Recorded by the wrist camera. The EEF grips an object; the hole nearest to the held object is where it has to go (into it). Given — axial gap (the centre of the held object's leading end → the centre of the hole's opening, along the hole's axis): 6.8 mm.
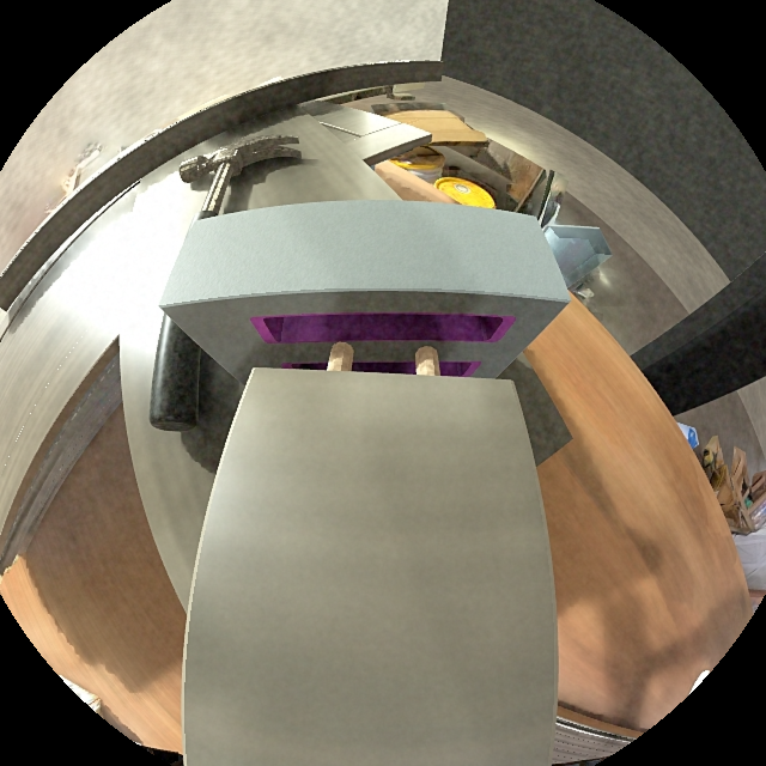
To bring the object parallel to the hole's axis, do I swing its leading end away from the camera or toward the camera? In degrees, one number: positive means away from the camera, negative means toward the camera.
-20
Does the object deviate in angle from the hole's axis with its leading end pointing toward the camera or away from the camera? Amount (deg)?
20° away
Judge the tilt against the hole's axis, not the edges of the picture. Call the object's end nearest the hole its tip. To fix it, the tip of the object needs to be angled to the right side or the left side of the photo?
It needs to be angled to the left side.
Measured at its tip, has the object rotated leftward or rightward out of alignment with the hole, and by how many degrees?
Rightward, 3°
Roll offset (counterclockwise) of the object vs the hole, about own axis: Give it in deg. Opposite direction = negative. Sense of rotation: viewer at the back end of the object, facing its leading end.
0
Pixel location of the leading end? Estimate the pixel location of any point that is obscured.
[384, 350]
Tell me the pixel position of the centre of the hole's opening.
[384, 327]
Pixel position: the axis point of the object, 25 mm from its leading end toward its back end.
[381, 434]
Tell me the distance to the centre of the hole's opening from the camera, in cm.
8.2 cm
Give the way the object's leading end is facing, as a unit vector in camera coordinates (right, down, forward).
[0.03, -0.77, 0.64]
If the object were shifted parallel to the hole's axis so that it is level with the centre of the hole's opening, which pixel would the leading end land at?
[384, 327]
